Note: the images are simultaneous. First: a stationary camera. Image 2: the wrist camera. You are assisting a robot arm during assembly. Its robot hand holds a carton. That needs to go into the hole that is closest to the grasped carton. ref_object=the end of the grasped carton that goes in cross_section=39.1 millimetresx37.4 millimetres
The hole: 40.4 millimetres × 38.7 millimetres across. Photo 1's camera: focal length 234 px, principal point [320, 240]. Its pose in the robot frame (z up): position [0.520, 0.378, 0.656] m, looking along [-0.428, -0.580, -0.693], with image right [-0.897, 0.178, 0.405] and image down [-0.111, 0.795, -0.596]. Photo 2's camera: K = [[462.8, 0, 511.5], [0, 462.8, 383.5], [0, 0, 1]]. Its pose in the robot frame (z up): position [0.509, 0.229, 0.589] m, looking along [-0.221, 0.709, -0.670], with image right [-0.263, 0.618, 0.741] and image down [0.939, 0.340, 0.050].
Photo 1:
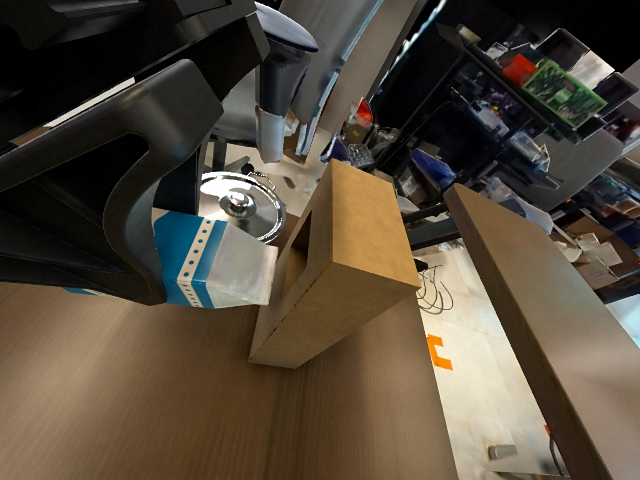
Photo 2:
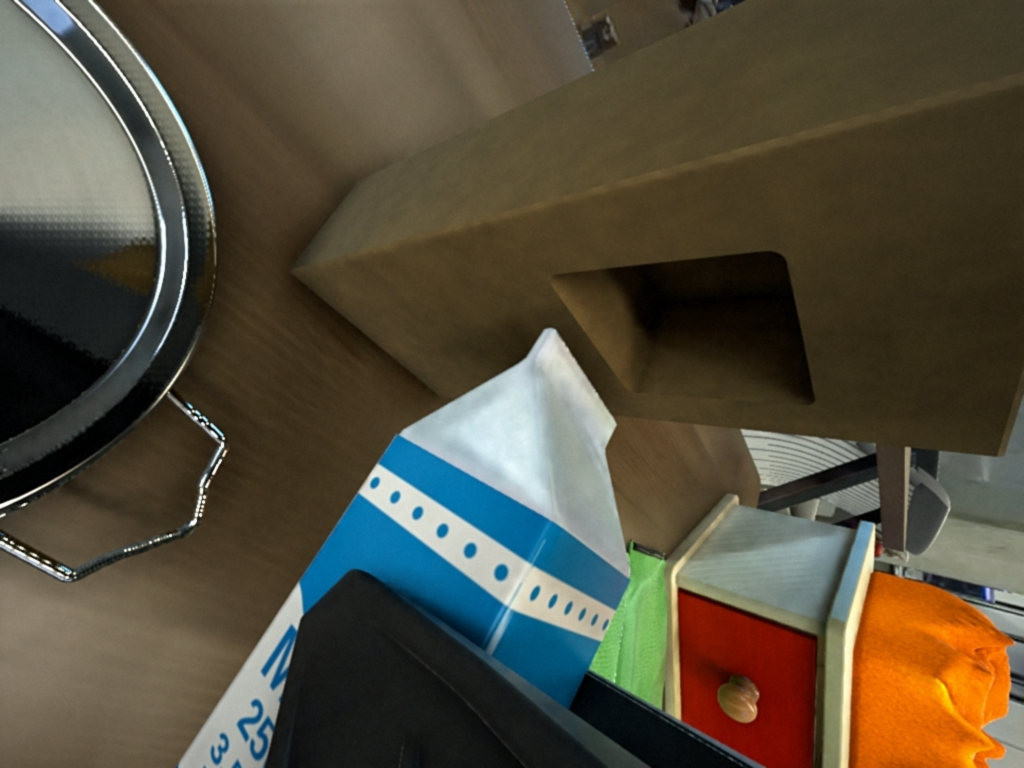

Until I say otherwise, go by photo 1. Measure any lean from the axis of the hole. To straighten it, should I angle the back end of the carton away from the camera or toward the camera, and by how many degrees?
Toward the camera, 7.1 degrees
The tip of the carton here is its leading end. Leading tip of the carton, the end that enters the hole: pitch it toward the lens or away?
Away
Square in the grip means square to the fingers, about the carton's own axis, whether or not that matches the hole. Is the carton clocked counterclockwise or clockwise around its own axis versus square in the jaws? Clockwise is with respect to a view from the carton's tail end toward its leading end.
clockwise
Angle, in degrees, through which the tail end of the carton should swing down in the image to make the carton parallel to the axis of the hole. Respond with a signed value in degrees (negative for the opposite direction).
-6.2
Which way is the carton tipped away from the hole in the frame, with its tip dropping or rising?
rising
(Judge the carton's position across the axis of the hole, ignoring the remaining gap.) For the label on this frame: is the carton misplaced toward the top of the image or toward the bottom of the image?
Bottom
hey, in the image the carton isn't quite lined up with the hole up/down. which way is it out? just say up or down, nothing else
down
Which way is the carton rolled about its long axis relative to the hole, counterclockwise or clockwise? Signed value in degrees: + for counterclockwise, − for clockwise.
-6.6
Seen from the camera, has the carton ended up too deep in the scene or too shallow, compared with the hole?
Too deep
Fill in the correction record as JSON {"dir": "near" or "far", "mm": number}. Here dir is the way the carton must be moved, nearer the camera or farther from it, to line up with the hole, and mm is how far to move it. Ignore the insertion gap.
{"dir": "near", "mm": 13.7}
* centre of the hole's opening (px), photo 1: [296, 254]
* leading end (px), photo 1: [274, 274]
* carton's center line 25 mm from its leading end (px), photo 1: [231, 267]
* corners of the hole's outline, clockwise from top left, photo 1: [312, 207], [307, 266], [281, 301], [290, 246]
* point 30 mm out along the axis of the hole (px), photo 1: [243, 239]
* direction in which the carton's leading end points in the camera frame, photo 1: [0.97, 0.18, 0.18]
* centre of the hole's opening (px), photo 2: [680, 341]
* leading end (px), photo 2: [587, 379]
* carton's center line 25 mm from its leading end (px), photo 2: [528, 483]
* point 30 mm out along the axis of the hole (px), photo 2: [632, 491]
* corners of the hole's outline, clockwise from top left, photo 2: [544, 276], [782, 244], [818, 406], [627, 392]
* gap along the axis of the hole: 7.1 mm
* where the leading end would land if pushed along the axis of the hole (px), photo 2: [597, 352]
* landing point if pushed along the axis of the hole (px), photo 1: [285, 277]
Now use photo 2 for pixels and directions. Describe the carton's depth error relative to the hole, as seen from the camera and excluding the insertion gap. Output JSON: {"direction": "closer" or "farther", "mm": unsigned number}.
{"direction": "farther", "mm": 13.6}
